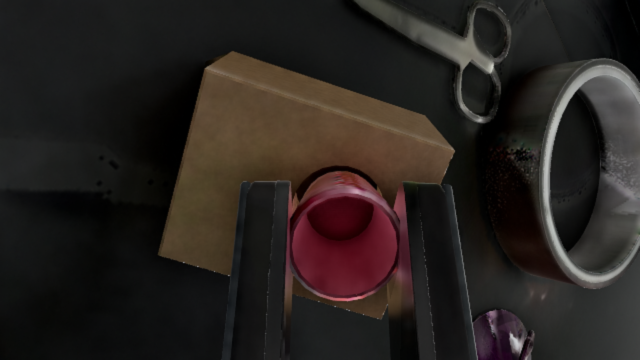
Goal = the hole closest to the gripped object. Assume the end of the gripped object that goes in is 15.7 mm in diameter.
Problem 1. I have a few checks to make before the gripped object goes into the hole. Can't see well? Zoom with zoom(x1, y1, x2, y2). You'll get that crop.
zoom(240, 80, 440, 280)
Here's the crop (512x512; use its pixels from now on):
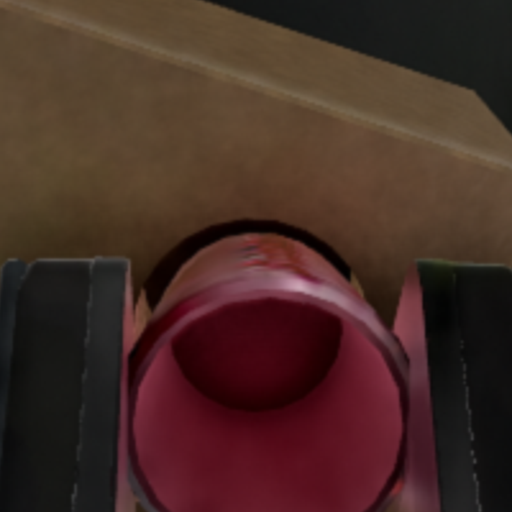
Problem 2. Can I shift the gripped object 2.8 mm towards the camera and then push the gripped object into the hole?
No. That move goes the wrong way. Swing the gripped object's rear end 6 degrees away from the camera, pivoting on its leading end. Move the gripped object 2.8 mm away from the camera. Then slide it straight in.
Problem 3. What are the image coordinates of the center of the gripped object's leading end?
(255, 322)
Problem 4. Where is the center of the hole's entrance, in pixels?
(250, 330)
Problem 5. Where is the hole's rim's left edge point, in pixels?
(133, 339)
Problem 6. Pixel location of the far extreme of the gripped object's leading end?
(262, 413)
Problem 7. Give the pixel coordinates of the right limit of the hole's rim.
(369, 321)
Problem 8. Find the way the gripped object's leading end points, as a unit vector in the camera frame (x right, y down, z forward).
[0.00, -0.24, 0.97]
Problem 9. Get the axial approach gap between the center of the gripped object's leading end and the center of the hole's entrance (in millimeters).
5.3
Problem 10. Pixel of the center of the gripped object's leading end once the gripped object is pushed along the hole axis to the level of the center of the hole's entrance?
(253, 294)
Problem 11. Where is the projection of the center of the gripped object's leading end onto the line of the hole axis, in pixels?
(252, 359)
